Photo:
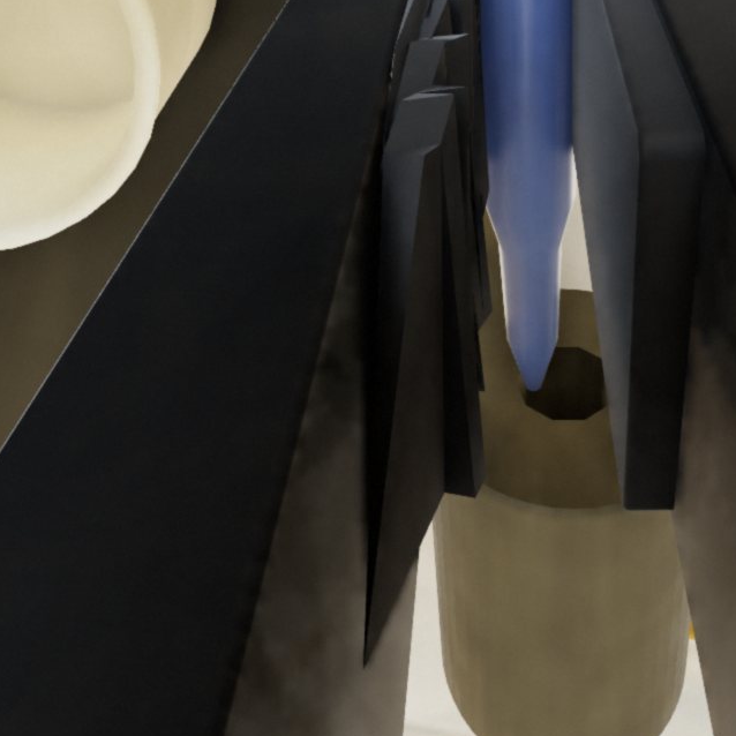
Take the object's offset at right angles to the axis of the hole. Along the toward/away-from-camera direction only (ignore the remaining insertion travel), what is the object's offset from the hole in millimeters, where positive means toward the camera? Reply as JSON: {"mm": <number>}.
{"mm": 3.8}

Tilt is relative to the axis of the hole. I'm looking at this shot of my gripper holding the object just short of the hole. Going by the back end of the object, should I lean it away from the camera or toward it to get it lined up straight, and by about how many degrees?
Away from the camera, 2.0°

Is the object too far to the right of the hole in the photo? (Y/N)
N
